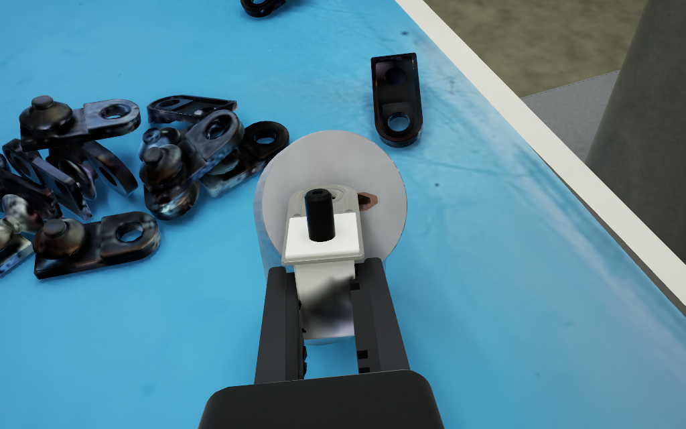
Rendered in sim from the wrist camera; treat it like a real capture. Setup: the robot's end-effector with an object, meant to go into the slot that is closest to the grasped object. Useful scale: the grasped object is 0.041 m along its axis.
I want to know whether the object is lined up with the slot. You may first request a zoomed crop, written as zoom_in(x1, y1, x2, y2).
zoom_in(210, 50, 450, 290)
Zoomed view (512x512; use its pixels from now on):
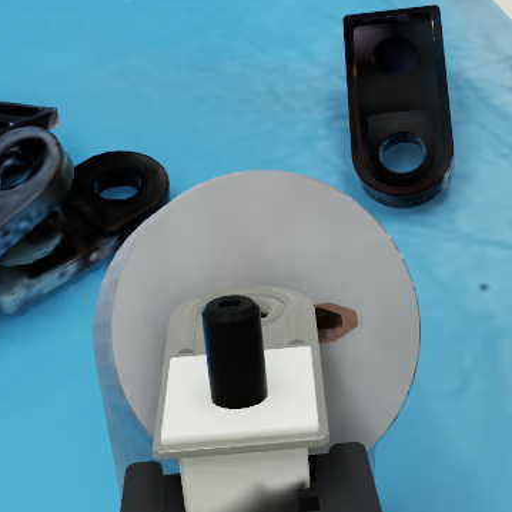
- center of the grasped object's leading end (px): (242, 290)
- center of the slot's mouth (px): (269, 330)
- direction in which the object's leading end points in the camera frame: [-0.02, -0.41, 0.91]
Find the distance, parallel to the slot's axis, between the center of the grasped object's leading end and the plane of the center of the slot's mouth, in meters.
Hard to tell from nearly end-on: about 0.0000 to 0.0080 m. A look from the side would help.
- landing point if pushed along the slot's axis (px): (241, 290)
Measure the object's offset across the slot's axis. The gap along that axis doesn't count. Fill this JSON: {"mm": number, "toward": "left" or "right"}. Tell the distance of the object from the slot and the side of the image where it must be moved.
{"mm": 3.6, "toward": "right"}
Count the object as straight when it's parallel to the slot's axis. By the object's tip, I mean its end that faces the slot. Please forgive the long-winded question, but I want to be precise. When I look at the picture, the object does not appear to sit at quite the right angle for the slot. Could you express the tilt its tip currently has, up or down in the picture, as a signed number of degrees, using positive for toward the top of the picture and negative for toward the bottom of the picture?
+25°
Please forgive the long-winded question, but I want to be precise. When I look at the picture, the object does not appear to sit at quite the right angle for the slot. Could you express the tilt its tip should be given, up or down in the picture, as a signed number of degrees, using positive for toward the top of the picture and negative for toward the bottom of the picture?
-25°
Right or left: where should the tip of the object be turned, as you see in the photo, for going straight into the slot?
left
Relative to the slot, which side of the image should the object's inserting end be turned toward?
Left
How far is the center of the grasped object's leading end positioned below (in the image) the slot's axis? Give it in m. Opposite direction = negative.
-0.0049
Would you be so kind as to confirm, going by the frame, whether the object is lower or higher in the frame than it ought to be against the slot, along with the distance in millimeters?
Higher, 4.9 mm
